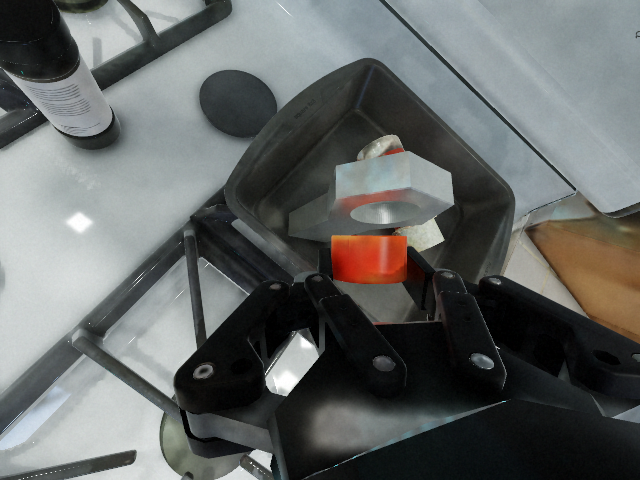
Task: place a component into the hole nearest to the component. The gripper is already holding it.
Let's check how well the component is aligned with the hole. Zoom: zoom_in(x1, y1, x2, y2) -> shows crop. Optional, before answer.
zoom_in(260, 100, 470, 310)
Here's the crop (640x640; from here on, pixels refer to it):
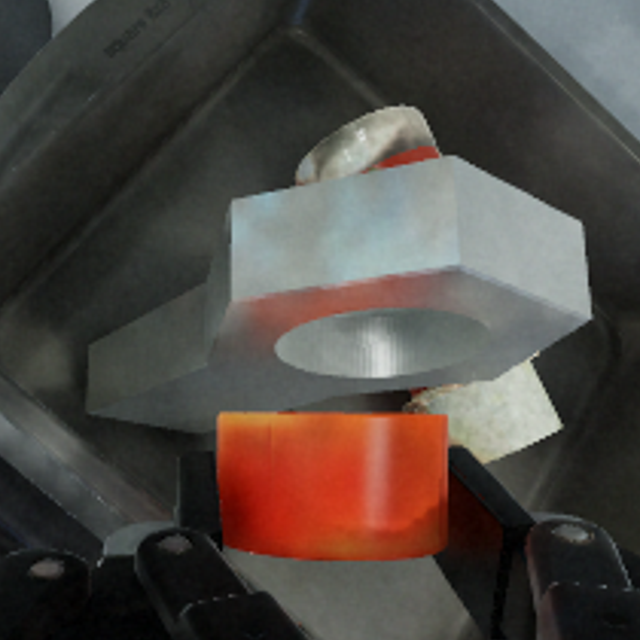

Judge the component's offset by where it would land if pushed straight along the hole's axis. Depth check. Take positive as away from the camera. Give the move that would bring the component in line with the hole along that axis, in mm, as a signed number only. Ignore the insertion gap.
+15.4

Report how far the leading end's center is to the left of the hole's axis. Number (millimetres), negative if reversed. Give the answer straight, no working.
10.1

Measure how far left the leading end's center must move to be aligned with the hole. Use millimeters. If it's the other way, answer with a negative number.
-10.1

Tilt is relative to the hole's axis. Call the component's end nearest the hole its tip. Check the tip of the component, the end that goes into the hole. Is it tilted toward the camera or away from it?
Toward the camera

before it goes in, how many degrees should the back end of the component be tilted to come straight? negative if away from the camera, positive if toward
+14.5°

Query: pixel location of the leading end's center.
(330, 413)

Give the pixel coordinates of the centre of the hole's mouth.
(380, 346)

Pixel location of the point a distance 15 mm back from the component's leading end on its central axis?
(329, 492)

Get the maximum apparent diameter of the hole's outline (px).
216 px

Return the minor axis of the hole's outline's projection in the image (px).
68 px

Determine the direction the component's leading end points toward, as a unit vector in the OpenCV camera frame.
[0.01, -1.00, -0.02]

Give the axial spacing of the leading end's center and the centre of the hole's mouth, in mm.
18.1 mm

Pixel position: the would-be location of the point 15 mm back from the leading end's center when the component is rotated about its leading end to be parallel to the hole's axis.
(332, 491)

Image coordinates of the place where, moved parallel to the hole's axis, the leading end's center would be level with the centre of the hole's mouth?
(328, 323)
